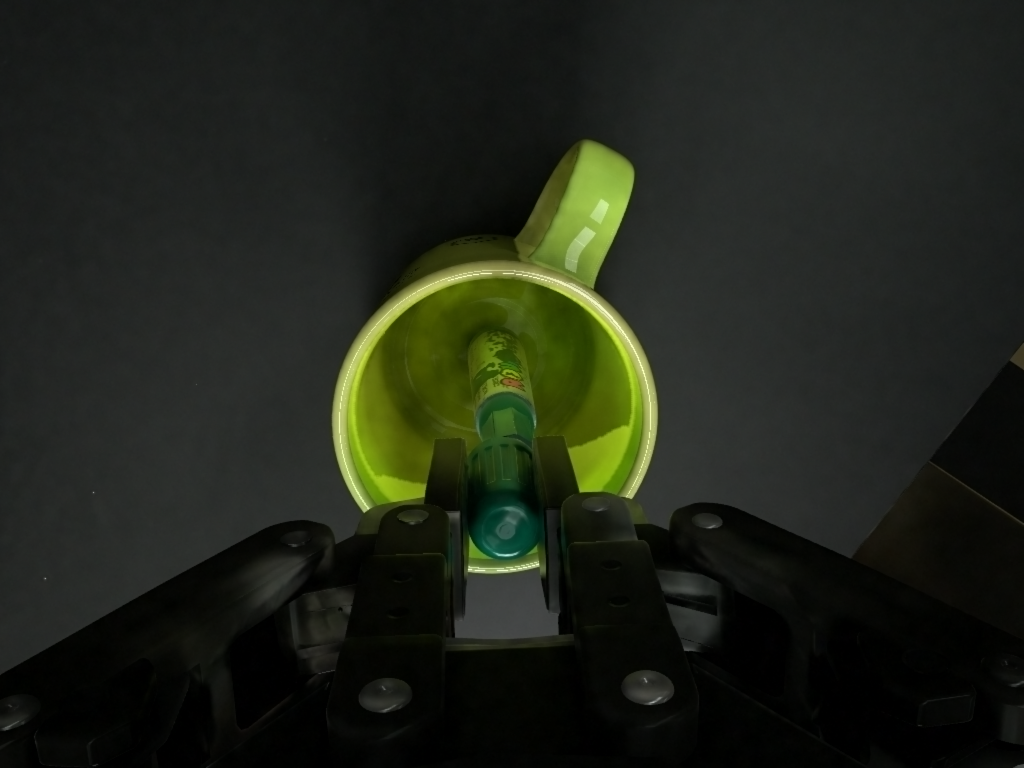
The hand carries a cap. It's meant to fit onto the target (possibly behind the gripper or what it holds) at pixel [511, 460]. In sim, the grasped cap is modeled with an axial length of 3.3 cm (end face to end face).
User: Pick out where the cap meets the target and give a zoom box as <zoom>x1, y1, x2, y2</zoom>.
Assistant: <zoom>430, 420, 590, 580</zoom>
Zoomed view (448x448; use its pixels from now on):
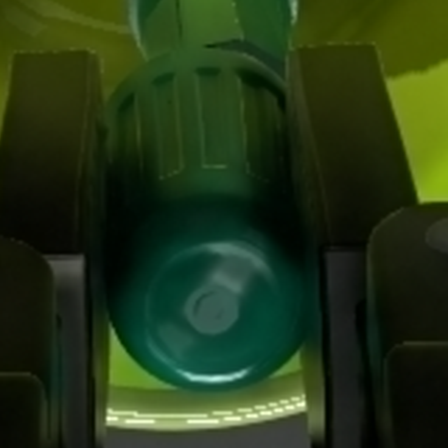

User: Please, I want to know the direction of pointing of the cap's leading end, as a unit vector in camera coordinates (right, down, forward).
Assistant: [-0.04, -0.24, 0.97]

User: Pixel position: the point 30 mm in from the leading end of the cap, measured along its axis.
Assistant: [213, 289]

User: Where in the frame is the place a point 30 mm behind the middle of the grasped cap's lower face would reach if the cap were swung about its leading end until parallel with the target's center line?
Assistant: [217, 293]

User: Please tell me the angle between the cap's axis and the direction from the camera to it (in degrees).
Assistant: 19.6°

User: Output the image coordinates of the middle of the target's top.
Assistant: [228, 112]

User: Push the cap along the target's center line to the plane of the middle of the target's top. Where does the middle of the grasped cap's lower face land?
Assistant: [200, 134]

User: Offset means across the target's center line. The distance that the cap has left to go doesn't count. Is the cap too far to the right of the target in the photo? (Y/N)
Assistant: N

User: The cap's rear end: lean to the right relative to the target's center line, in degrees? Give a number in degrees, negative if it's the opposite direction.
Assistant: -0.4

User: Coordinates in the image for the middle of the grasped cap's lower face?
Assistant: [201, 145]

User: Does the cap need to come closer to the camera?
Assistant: Yes.

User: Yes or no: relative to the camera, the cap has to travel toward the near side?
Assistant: Yes
